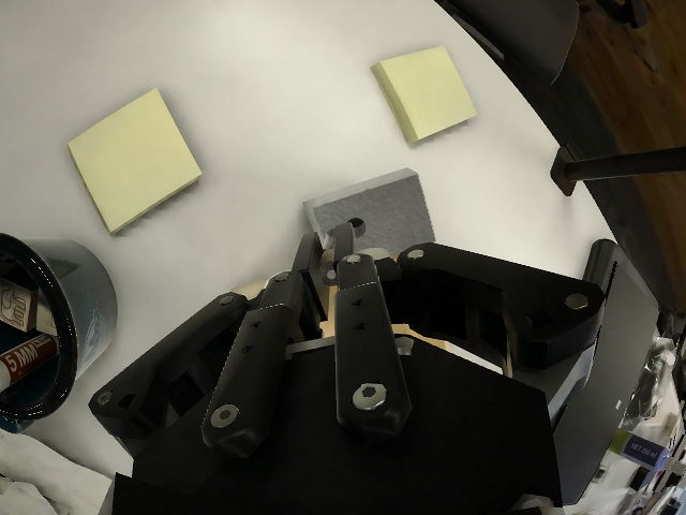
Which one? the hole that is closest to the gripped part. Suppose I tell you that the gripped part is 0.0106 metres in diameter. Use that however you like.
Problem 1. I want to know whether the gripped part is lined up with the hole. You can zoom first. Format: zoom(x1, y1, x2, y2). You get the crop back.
zoom(270, 180, 380, 290)
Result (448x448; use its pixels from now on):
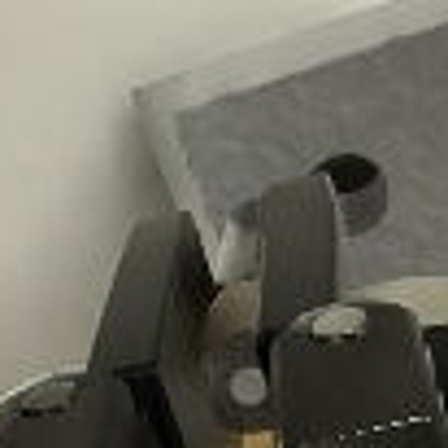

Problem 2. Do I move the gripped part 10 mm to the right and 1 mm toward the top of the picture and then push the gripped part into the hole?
Yes. It's already straight, so go ahead.

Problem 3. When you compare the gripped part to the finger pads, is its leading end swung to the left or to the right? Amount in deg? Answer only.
Right, 1 deg
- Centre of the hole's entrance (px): [346, 195]
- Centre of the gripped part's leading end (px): [267, 237]
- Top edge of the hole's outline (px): [347, 153]
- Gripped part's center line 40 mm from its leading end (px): [251, 369]
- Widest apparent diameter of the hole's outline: 85 px
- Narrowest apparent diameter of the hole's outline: 82 px
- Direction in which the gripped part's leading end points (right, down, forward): [0.02, -0.36, 0.93]
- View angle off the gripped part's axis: 18 deg
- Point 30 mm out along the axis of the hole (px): [350, 264]

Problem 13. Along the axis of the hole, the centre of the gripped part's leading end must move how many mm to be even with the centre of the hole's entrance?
Can't tell exactly from nearly end-on: about 12 to 32 mm. A side view would settle it.
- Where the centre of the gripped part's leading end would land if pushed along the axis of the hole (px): [272, 202]
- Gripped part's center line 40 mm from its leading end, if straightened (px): [251, 357]
